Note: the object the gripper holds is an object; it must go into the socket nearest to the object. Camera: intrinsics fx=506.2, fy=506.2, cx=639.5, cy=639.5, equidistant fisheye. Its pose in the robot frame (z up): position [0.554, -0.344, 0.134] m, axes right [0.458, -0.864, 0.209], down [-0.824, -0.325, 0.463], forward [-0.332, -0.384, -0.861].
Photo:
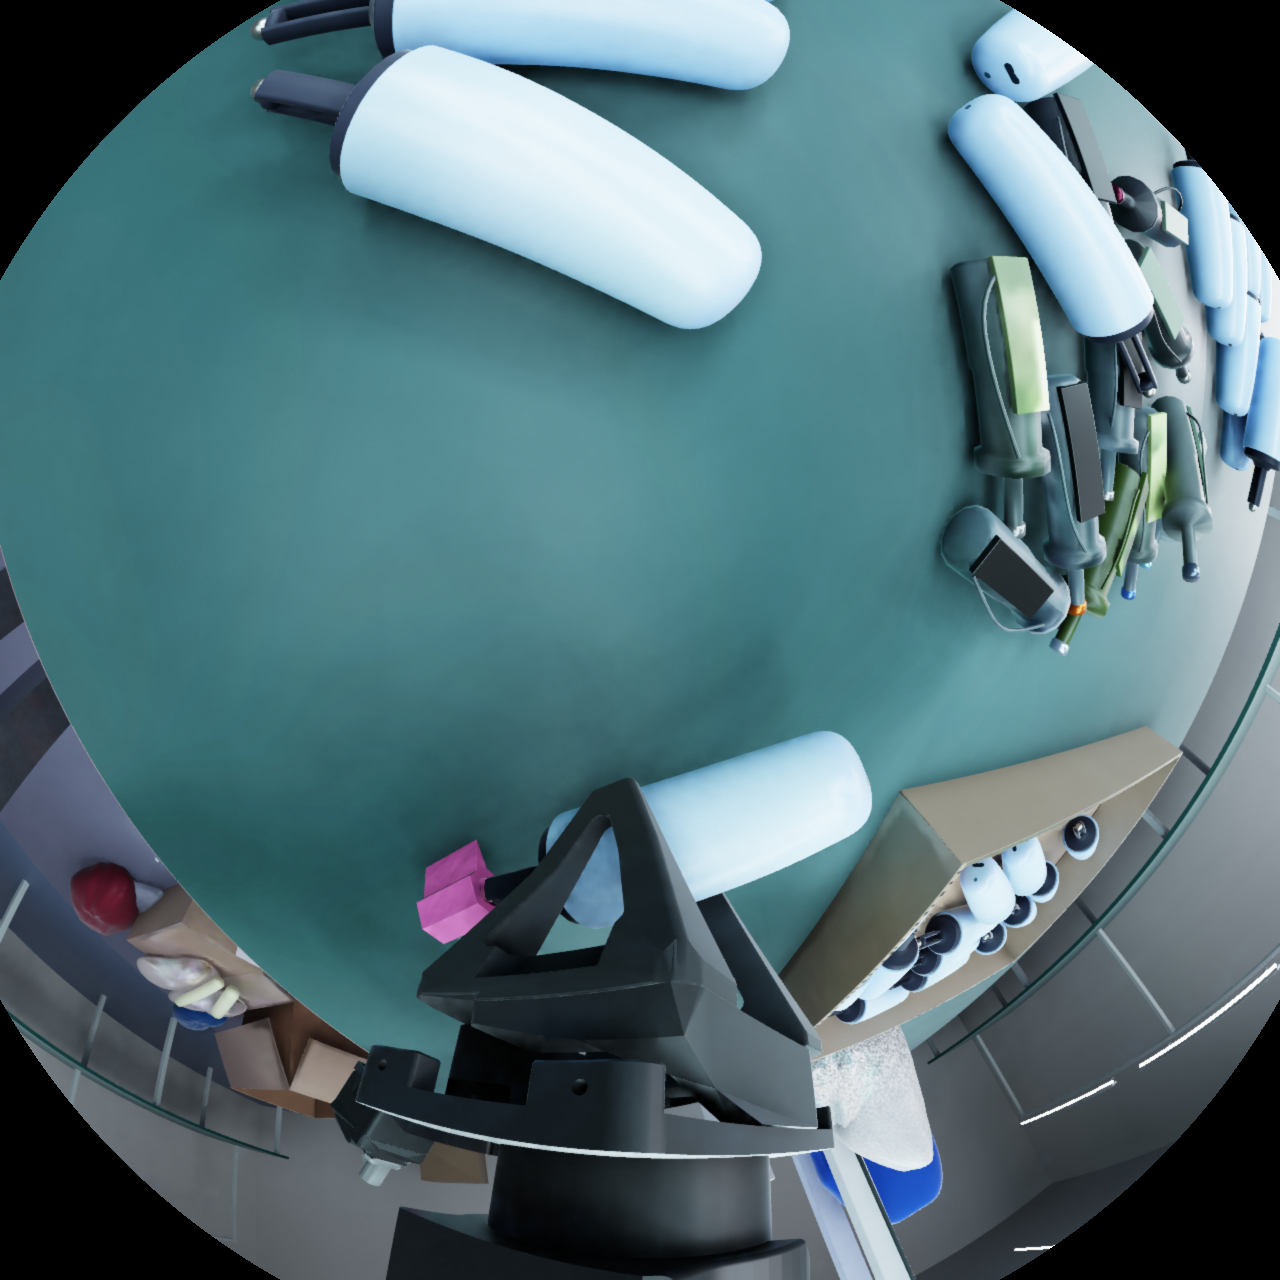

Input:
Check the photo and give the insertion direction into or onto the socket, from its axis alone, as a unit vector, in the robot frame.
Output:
[-0.87, 0.49, 0.00]
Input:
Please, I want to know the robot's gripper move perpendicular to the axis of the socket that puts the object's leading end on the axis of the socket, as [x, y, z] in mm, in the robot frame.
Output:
[-2.1, -3.7, -3.3]
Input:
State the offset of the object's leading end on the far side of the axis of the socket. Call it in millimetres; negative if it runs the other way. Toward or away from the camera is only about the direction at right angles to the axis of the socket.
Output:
-5.4
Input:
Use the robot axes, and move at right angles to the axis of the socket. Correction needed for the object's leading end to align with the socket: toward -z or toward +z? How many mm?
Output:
-z, 3.3 mm
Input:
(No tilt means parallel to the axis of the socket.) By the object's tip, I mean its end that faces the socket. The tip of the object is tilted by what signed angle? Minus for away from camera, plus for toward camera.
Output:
-6°
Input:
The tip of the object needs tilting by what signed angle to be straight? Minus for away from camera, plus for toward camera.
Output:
+6°
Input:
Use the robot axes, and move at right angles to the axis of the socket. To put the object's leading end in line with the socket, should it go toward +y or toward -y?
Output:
-y
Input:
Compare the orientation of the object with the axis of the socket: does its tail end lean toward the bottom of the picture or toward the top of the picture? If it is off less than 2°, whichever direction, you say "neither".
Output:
Down
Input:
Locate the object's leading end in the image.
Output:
(483, 894)
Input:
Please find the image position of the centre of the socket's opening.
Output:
(490, 892)
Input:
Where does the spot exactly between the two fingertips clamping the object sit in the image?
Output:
(649, 825)
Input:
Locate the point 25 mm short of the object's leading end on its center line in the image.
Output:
(535, 882)
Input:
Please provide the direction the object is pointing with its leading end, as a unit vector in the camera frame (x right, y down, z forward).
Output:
[-0.87, 0.42, 0.26]
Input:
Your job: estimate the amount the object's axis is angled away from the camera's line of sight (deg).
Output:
48°
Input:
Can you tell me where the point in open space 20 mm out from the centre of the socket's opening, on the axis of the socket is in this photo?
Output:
(530, 871)
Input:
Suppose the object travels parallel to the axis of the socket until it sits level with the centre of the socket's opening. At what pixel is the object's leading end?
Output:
(482, 894)
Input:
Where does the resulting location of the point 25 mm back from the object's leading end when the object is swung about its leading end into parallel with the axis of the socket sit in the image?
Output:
(534, 868)
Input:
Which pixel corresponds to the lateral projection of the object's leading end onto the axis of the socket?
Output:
(491, 891)
